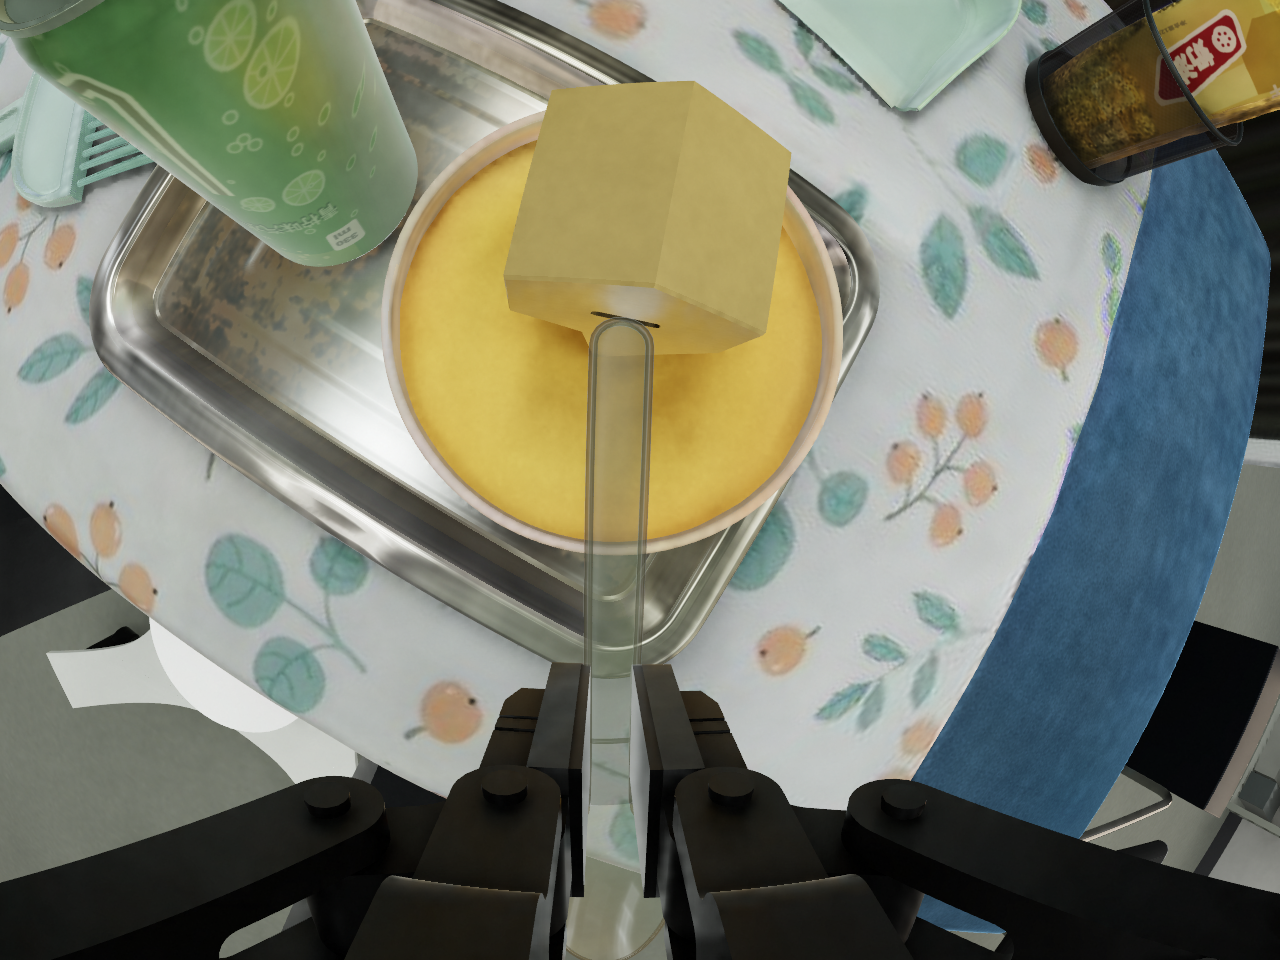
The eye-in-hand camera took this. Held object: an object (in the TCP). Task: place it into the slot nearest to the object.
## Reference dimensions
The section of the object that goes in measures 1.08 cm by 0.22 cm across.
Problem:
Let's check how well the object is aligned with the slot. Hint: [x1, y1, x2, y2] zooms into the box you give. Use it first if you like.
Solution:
[520, 280, 800, 560]
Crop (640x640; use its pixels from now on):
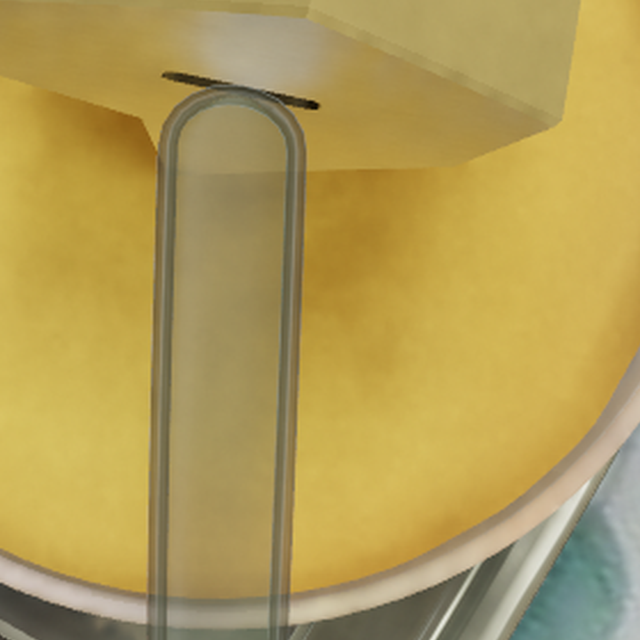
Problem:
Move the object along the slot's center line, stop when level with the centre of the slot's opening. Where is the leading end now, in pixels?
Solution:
(235, 82)
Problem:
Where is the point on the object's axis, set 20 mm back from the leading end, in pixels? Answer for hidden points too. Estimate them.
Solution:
(225, 359)
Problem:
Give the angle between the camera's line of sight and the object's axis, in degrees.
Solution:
76.4
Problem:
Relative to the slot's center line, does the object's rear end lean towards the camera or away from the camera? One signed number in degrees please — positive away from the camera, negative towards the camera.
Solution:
-1.6
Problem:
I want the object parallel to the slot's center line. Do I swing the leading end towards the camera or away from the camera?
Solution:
towards
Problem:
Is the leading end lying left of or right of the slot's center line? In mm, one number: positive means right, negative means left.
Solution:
-0.6
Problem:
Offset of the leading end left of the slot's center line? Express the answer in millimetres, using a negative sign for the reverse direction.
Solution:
0.6
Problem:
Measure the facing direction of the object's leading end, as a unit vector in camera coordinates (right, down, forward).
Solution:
[0.03, -1.00, -0.03]
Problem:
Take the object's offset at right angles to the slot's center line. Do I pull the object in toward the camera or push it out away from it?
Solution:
Push it out away from the camera, 2.5 mm.
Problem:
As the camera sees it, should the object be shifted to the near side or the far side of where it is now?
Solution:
the far side
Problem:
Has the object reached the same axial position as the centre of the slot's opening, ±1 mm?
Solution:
yes
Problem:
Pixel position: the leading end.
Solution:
(234, 85)
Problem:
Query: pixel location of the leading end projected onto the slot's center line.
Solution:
(241, 94)
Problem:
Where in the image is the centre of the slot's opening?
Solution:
(242, 90)
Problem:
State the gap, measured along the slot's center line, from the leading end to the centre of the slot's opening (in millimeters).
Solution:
0.3
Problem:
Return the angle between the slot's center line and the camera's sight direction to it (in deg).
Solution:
78.0
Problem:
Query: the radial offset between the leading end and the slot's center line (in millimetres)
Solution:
2.6
